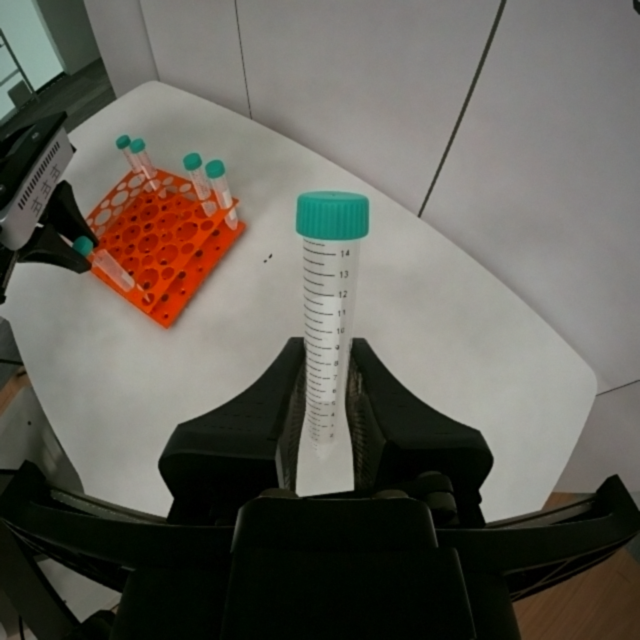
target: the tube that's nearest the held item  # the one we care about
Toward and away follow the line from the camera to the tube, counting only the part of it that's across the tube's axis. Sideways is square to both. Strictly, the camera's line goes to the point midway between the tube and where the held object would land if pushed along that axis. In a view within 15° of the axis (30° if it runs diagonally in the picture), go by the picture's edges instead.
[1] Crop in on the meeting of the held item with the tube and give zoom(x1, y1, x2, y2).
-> zoom(50, 210, 150, 310)
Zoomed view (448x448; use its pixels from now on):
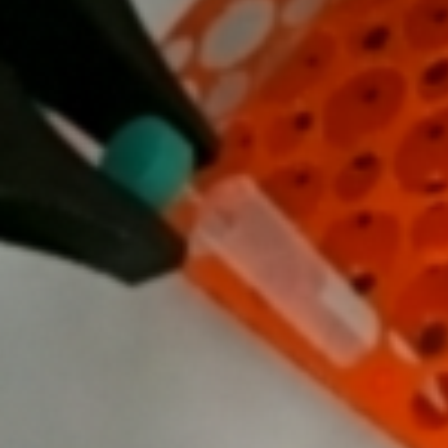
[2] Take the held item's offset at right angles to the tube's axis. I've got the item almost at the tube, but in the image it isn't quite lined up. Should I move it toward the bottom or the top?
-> top
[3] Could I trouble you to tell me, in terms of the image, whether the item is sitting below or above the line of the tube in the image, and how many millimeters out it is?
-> Below, 6.7 mm
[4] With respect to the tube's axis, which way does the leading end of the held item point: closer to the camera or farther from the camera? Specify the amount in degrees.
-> Closer, 1°
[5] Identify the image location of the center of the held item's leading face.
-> (155,181)
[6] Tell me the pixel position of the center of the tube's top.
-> (223,206)
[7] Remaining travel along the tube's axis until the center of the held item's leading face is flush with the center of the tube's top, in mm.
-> 21.4 mm
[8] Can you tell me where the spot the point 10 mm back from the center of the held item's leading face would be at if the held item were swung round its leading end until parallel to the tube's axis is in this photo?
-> (130,156)
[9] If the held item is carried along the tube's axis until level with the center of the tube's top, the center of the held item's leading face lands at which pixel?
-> (207,232)
